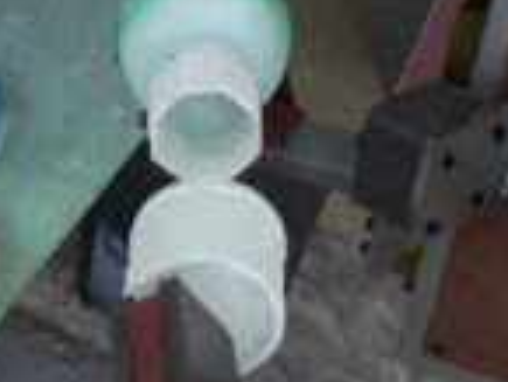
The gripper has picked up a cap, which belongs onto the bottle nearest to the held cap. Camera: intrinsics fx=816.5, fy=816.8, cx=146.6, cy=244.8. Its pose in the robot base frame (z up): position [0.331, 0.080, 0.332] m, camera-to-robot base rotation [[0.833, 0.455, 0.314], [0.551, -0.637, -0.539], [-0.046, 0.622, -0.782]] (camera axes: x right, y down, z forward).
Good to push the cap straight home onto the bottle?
No. Swing the cap's tail end 3° right and 4° to the far side, pivoting on its leading end. Shift the cap 11 mm to the near side. Then push it straight on.
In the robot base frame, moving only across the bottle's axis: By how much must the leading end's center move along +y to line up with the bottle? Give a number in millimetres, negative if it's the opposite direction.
9
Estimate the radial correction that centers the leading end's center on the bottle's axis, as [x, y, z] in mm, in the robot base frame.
[-6.8, 8.7, 0.0]
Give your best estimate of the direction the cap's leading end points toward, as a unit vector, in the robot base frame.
[0.08, -0.02, -1.00]
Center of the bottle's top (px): [204, 136]
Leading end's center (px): [207, 240]
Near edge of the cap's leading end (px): [206, 174]
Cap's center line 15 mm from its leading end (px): [204, 285]
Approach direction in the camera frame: [0.05, -0.62, 0.78]
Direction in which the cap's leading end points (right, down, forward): [0.10, -0.57, 0.82]
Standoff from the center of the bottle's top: 22 mm
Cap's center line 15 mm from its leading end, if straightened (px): [208, 289]
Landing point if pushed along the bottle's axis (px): [206, 179]
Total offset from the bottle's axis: 11 mm
